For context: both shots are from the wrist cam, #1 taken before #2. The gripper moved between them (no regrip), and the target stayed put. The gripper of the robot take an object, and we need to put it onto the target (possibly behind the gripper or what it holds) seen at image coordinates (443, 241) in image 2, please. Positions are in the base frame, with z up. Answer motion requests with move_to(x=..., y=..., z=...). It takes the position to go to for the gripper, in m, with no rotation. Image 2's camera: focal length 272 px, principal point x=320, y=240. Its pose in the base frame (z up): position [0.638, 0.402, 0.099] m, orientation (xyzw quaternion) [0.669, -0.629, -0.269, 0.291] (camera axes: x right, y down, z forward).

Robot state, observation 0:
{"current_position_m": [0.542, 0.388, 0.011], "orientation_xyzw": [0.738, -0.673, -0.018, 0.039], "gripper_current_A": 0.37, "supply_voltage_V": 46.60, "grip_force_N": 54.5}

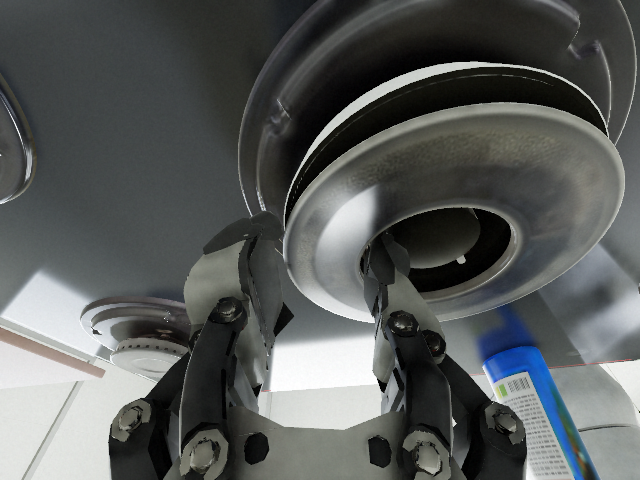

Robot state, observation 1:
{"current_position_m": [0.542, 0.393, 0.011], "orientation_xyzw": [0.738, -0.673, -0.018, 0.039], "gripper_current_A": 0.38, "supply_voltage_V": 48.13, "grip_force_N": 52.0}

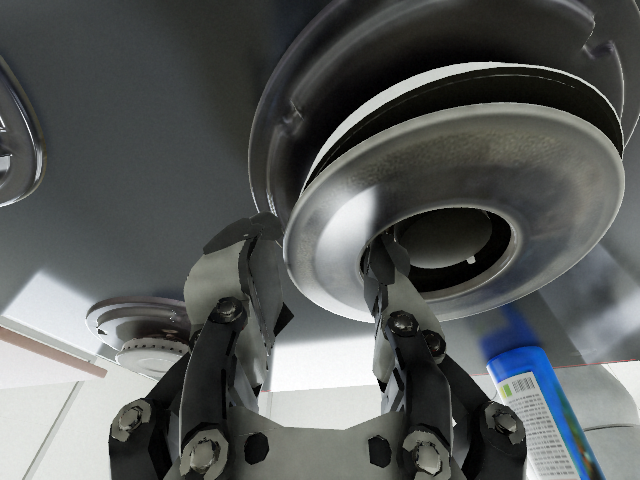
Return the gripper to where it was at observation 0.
move_to(x=0.542, y=0.388, z=0.011)

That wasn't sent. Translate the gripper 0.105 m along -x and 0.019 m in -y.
move_to(x=0.437, y=0.374, z=0.011)

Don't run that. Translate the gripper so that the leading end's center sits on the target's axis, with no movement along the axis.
move_to(x=0.549, y=0.389, z=0.011)
